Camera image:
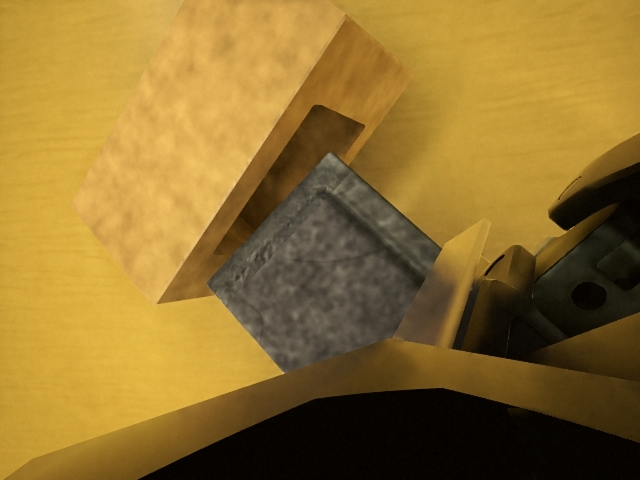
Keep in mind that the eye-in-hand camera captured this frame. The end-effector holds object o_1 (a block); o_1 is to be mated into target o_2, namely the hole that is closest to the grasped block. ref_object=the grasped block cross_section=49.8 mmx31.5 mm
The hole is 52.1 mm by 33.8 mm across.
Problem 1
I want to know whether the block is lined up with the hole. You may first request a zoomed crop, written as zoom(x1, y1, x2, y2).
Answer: zoom(120, 0, 490, 370)
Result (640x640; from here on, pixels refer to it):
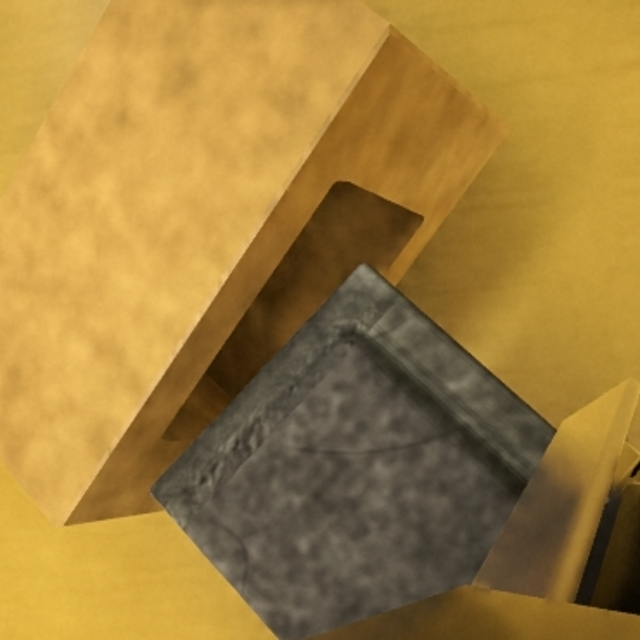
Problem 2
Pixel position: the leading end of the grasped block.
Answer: [284, 396]
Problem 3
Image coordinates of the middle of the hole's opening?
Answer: [297, 324]
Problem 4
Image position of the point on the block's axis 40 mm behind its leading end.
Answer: [452, 563]
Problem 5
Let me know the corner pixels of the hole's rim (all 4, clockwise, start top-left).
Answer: [337, 176], [426, 217], [267, 436], [157, 441]
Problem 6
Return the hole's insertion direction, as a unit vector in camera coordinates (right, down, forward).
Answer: [-0.68, -0.65, 0.35]
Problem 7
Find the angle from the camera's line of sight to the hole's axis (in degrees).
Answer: 64 degrees
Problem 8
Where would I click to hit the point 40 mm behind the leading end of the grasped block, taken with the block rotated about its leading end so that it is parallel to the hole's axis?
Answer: [453, 562]
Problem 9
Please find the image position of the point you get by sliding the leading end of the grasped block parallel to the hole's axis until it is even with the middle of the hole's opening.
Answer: [256, 369]
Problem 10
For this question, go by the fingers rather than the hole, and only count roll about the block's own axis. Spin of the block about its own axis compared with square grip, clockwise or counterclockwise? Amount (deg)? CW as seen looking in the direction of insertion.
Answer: clockwise, 8 degrees
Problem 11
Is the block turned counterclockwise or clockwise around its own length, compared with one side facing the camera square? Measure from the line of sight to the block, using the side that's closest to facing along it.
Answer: counterclockwise
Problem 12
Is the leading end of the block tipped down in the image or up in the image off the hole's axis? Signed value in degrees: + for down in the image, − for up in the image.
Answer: 0
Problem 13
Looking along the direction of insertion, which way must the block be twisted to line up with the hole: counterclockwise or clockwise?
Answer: counterclockwise
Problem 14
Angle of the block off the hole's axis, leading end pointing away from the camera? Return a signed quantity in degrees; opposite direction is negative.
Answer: 0
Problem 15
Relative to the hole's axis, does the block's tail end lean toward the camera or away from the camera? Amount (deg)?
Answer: 0 degrees
